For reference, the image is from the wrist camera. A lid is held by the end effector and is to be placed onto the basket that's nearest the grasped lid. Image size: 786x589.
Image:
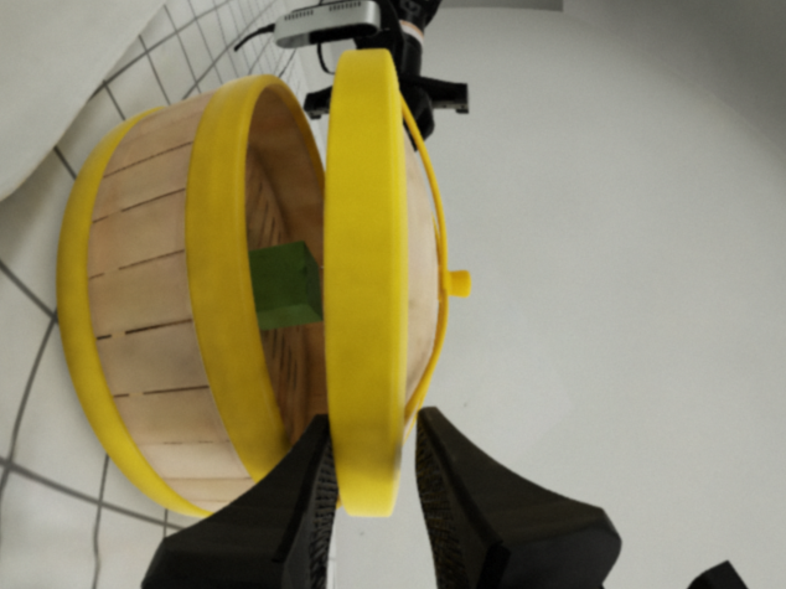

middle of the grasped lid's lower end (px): (363, 283)
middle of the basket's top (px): (325, 289)
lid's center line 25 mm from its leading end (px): (413, 283)
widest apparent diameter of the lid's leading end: 464 px
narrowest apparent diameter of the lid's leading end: 58 px
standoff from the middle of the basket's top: 19.7 mm
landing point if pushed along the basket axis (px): (324, 289)
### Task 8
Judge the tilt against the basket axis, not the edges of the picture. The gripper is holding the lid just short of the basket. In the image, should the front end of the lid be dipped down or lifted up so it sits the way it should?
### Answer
down
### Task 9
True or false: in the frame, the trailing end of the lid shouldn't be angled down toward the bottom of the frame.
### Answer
True
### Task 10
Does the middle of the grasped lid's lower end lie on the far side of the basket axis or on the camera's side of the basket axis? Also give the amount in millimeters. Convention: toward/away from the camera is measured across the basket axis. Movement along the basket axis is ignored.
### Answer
Can't tell exactly from this view: probably between 11.0 mm to the camera's side and 4.0 mm to the far side. A closer look or another angle would help.
